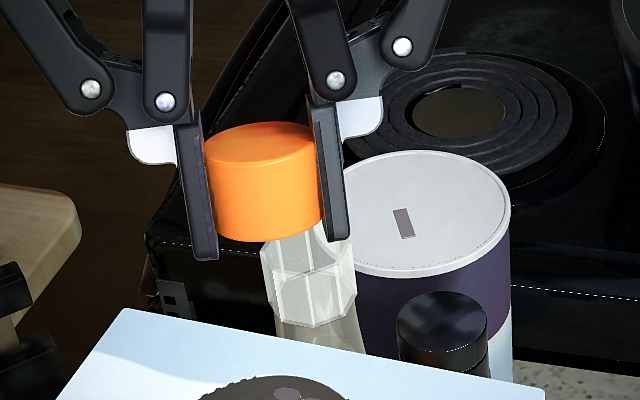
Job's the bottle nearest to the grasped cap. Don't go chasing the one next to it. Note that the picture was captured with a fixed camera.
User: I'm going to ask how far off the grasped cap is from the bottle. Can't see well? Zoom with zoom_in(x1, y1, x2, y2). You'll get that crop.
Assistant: zoom_in(140, 130, 410, 400)
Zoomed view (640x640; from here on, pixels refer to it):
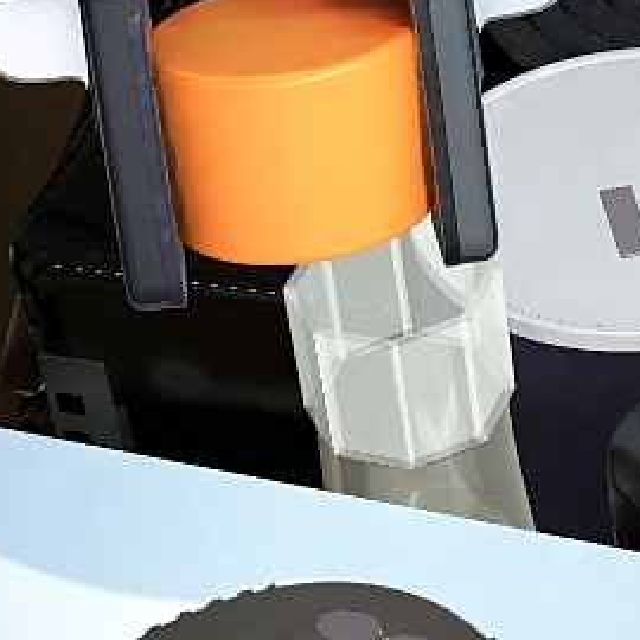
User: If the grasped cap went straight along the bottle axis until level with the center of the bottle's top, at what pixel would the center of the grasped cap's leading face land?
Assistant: [321, 299]
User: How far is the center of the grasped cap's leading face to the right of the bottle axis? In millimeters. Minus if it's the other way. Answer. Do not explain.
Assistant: -9
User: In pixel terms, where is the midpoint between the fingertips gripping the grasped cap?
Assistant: [313, 265]
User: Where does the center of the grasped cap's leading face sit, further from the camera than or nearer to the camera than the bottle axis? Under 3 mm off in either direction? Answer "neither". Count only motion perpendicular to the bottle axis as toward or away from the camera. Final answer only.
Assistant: neither
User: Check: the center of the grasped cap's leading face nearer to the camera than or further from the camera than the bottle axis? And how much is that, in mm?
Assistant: Nearer, 2 mm
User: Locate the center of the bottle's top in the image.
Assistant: [391, 277]
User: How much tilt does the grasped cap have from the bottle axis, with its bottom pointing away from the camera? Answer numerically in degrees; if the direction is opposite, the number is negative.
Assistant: -13
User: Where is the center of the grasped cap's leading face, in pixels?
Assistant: [306, 210]
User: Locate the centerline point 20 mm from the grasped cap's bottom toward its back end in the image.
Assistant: [284, 48]
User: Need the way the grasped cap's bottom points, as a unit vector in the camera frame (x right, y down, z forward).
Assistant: [0.11, 0.91, 0.39]
